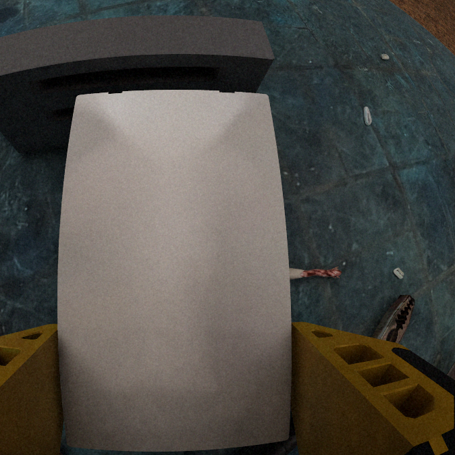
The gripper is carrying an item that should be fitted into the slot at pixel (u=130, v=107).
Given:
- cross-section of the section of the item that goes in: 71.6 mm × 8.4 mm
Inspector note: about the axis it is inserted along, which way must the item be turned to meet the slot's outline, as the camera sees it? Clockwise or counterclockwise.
clockwise

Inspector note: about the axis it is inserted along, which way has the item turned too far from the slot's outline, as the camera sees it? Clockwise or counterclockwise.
counterclockwise

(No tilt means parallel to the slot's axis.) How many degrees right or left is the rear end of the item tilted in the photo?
4.7° left.

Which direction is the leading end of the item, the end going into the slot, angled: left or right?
right

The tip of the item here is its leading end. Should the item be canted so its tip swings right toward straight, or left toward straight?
Left

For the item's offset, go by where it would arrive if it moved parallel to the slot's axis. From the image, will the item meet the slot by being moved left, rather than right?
Yes

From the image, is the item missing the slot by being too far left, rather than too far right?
No

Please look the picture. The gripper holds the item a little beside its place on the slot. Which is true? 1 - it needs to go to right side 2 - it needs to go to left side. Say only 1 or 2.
2

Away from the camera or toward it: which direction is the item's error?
Toward the camera.

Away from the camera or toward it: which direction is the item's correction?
Away from the camera.

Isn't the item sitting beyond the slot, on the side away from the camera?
No

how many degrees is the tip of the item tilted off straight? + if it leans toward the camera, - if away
-2.5°

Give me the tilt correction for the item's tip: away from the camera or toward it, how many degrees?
Toward the camera, 2.5°

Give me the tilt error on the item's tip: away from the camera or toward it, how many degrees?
Away from the camera, 2.5°
